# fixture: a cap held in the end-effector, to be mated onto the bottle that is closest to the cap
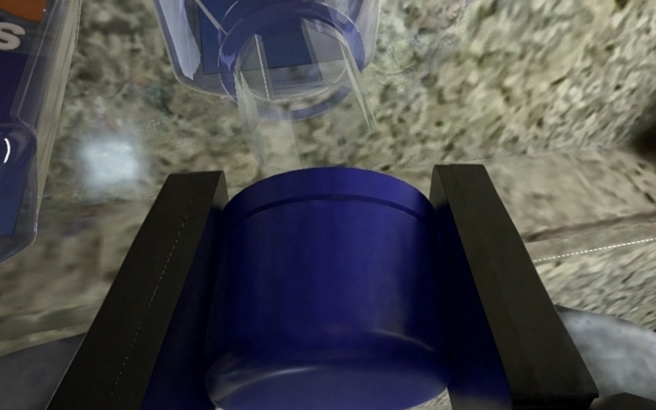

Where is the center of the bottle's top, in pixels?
[313, 133]

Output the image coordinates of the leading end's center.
[329, 231]

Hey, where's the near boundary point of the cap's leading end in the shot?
[310, 167]

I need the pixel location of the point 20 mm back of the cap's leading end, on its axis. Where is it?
[330, 377]

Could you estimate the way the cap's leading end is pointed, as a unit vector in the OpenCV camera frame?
[-0.07, -0.76, 0.65]

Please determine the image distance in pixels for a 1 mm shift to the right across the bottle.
5.3

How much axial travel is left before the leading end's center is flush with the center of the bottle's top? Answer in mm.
26 mm

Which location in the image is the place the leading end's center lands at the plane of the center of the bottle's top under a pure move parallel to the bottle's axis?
[299, 113]

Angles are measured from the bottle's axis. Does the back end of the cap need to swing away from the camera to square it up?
No

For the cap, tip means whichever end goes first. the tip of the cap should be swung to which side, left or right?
left

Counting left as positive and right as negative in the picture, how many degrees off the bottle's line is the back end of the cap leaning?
13°

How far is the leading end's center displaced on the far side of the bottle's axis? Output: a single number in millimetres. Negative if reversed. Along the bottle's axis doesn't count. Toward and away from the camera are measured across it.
-6

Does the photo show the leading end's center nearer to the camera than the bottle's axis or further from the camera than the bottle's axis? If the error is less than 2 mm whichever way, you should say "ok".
Nearer
